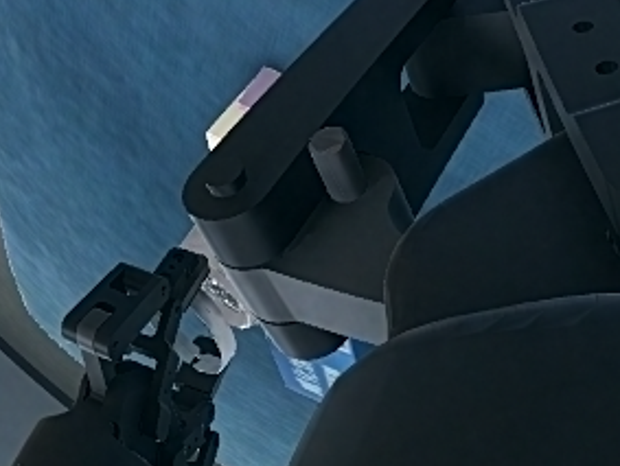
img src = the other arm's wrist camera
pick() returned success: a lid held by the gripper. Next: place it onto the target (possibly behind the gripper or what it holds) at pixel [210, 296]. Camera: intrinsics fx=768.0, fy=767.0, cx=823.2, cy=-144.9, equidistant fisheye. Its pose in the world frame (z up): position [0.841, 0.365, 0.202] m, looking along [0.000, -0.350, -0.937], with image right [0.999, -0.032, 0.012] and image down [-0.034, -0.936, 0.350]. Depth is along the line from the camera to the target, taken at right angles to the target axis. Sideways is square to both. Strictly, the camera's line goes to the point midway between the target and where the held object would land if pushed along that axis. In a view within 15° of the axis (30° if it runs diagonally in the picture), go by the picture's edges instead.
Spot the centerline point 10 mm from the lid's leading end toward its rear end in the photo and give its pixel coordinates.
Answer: (182, 324)
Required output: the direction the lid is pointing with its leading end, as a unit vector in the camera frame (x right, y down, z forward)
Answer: [0.01, -0.12, 0.99]
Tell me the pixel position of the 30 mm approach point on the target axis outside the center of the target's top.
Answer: (184, 337)
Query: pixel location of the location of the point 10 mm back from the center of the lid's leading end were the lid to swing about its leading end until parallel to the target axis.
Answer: (184, 327)
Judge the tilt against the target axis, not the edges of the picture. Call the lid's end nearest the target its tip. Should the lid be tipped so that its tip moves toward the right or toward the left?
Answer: Its tip should move toward the left.
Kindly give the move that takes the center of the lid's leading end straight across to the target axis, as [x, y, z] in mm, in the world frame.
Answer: [2.5, -1.3, 0.0]
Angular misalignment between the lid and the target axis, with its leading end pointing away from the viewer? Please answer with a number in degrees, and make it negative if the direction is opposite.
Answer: +9
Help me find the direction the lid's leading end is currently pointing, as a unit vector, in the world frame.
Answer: [0.01, -0.24, -0.97]
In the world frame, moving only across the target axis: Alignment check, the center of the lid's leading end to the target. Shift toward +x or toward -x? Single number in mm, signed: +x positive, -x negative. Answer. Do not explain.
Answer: +2.5
